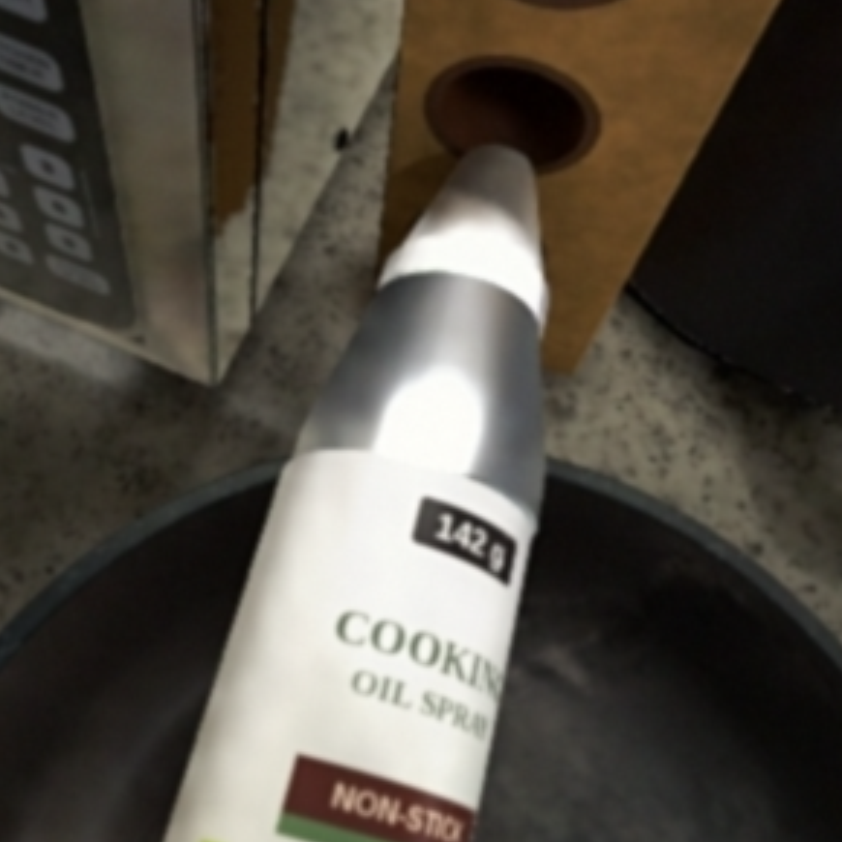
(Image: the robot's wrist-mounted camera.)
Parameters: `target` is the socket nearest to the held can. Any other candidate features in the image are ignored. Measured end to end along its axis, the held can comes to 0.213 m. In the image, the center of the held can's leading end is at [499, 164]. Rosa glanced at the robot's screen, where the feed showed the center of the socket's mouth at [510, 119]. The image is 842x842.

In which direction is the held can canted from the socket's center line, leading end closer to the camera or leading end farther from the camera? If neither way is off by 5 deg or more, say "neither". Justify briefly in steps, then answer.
If it were straight, the held can would be seen about 50° from end-on
It's seen about 50° from end-on
Its rear end leans 50 - 50 = 0°
=> neither

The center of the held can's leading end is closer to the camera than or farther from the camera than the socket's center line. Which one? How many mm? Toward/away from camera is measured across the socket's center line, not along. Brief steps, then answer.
Leading end at [499, 164], socket at [510, 119]
Gap along the axis ≈ 6.6 mm
Pushed straight in, it lands at [504, 144]
Its miss has a component of 25.2 px farther from the camera
Scale that way ≈ 2.82 px/mm
Offset = 25.2 / 2.82 = 8.9 mm
=> farther, 8.9 mm
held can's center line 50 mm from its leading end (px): [455, 332]
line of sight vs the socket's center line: 48 deg
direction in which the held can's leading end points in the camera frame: [0.25, -0.87, 0.42]
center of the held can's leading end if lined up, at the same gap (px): [505, 140]
